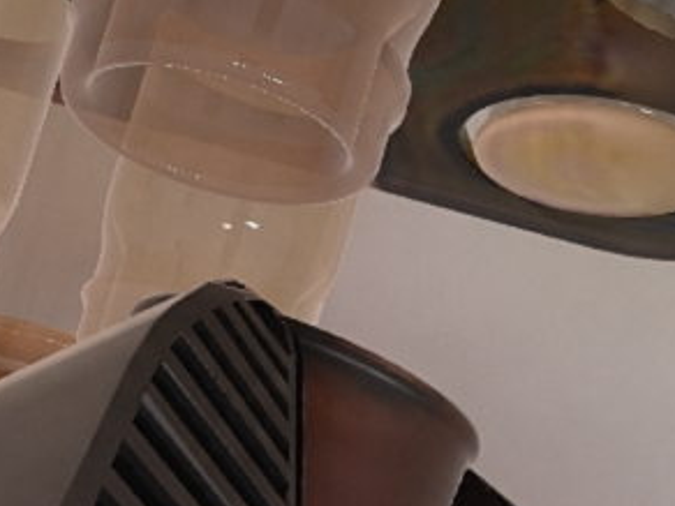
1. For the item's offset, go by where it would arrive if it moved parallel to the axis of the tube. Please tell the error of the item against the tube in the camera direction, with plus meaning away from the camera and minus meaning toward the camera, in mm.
+7.3 mm

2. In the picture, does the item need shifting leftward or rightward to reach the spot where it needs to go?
It needs shifting leftward.

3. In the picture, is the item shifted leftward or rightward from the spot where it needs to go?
It's shifted rightward.

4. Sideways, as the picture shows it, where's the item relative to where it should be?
Too far right

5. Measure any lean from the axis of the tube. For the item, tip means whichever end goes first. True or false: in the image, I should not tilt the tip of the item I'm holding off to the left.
False

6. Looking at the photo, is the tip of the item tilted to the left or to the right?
To the right.

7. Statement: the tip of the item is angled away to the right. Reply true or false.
true

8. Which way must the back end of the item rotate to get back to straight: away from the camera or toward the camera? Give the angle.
Away from the camera, 3°

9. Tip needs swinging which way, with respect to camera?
Toward the camera.
